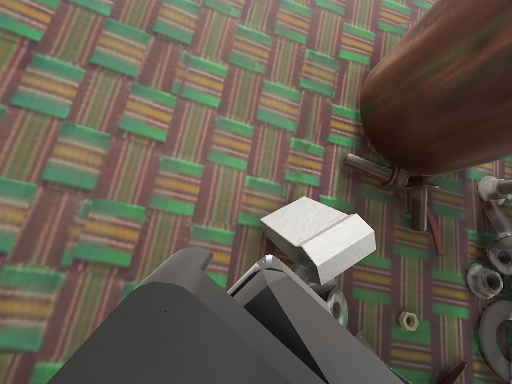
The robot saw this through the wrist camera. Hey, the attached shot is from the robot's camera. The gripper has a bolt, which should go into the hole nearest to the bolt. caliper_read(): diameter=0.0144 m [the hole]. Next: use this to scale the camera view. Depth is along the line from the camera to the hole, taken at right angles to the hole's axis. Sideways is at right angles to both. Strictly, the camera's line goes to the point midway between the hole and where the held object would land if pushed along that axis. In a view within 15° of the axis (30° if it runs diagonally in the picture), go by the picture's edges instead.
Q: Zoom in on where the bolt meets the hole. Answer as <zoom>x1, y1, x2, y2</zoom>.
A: <zoom>260, 220, 360, 320</zoom>
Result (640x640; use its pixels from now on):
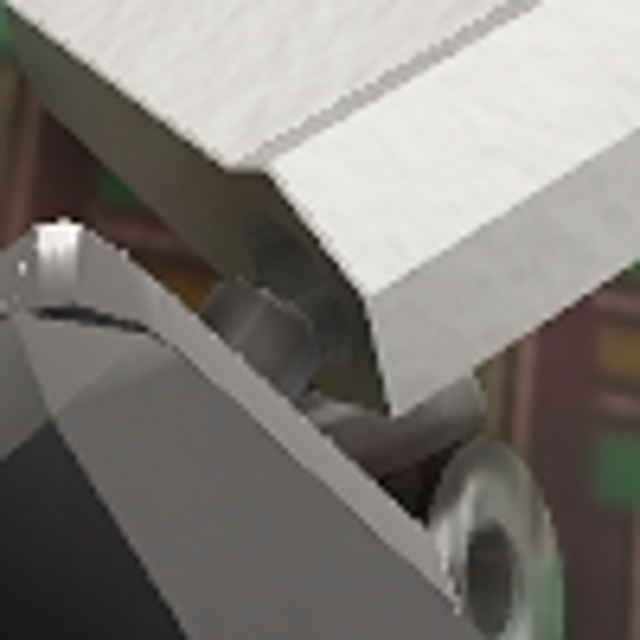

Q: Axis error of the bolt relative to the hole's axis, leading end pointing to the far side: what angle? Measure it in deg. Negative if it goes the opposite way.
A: 3

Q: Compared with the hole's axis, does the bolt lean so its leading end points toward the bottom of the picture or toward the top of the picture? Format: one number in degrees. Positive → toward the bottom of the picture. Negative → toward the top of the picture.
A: -21

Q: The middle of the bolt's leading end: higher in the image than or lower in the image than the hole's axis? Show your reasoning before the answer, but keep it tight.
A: Leading end at (274, 313), hole at (295, 287)
Gap along the axis ≈ 2.2 mm
Pushed straight in, it lands at (296, 299)
Its miss has a component of 11.3 px toward the bottom of the picture
Scale that way ≈ 12.8 px/mm
Offset = 11.3 / 12.8 = 0.9 mm
Answer: Lower
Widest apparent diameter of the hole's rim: 182 px
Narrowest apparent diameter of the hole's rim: 57 px
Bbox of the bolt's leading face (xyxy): [222, 271, 329, 355]
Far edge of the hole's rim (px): (271, 302)
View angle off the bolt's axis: 71°
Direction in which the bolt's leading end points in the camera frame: [0.61, -0.66, 0.43]
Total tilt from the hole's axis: 22°
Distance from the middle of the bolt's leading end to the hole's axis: 1.8 mm
